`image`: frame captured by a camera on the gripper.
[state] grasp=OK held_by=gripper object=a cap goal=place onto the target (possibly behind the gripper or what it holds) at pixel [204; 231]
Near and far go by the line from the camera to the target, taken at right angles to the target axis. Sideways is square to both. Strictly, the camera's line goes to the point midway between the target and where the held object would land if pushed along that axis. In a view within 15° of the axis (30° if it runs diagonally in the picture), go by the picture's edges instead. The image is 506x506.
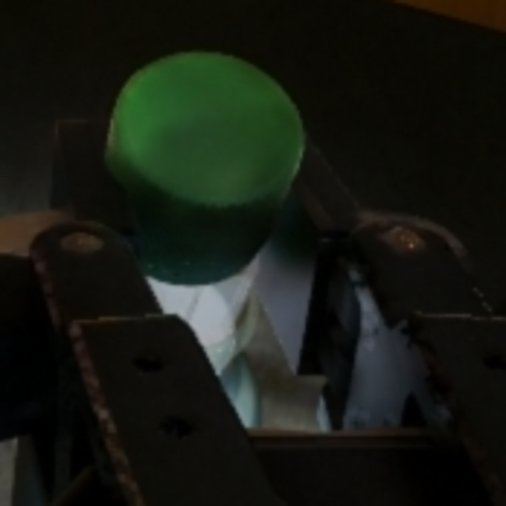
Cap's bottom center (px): [182, 211]
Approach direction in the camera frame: [-0.05, 0.55, 0.83]
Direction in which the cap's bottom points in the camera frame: [-0.04, 0.53, 0.85]
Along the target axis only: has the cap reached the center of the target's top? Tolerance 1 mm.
No
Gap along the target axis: 3 mm
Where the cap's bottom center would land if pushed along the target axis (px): [178, 222]
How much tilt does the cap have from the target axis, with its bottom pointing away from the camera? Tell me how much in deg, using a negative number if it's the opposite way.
2
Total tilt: 2 degrees
